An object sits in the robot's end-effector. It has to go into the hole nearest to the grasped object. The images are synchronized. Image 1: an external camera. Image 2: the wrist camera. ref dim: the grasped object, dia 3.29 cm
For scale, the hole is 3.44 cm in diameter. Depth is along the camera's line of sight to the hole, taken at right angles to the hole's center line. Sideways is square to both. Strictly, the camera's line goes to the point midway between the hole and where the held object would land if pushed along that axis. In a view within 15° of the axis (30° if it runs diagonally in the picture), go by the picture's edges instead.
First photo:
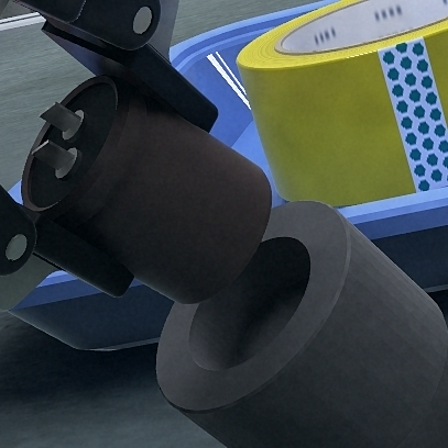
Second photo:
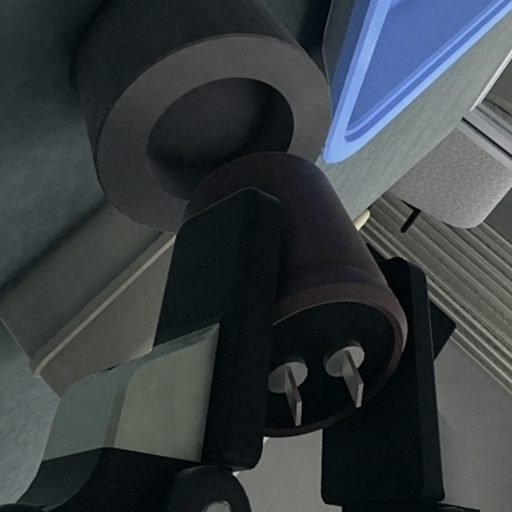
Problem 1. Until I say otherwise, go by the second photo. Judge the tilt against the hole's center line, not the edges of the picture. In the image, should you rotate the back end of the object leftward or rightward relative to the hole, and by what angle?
Rightward, 3.9°
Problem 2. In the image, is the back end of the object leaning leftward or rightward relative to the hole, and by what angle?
Leftward, 3.9°
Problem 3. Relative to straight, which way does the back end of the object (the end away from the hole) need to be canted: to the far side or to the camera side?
Far side
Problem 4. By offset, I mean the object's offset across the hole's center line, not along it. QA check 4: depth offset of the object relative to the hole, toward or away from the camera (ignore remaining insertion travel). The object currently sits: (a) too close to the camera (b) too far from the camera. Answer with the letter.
b
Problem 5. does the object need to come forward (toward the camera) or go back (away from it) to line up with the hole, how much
forward, 7.4 mm
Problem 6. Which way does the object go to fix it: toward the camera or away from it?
Toward the camera, 7.4 mm.
